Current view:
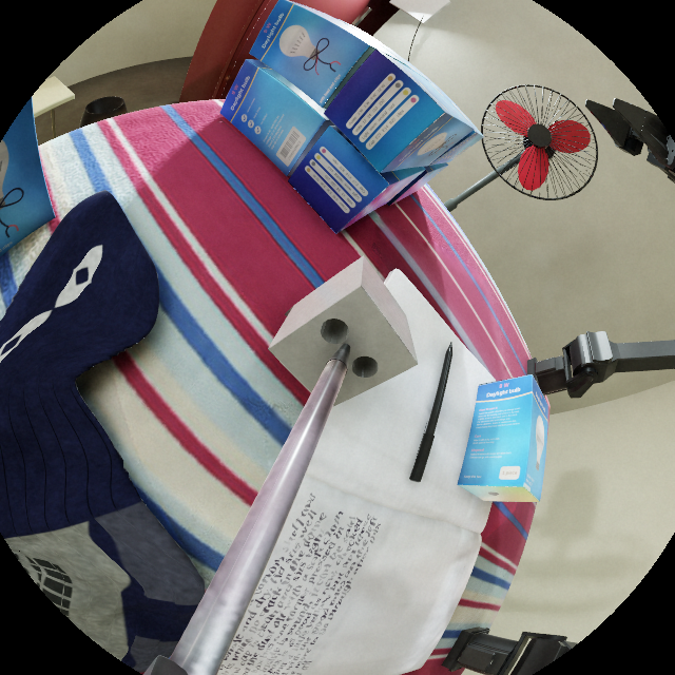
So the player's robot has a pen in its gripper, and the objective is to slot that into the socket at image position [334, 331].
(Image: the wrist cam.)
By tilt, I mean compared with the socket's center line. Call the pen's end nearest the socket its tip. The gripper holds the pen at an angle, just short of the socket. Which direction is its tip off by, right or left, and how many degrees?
Right, 7.8 degrees
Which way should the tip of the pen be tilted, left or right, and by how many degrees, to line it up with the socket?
Left, 7.8 degrees
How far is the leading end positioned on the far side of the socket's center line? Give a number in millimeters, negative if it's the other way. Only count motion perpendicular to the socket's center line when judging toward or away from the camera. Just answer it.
5.2
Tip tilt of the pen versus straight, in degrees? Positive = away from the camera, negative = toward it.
+3.6°
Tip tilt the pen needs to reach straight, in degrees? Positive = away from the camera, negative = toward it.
-3.6°
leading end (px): [346, 346]
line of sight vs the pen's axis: 29.7 degrees
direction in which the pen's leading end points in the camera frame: [0.23, -0.42, 0.88]
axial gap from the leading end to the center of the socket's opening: 1.0 mm
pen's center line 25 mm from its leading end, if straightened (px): [339, 387]
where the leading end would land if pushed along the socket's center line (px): [346, 345]
